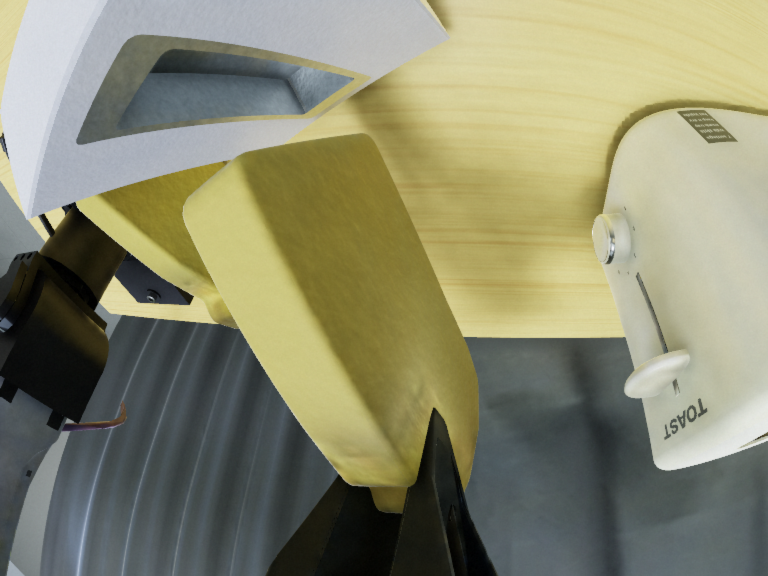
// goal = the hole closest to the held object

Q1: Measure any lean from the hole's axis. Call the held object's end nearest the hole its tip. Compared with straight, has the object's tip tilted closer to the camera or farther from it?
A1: Closer to the camera.
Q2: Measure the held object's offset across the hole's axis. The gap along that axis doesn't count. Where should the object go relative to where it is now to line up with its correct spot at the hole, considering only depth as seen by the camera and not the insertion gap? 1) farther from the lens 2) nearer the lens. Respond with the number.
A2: 2
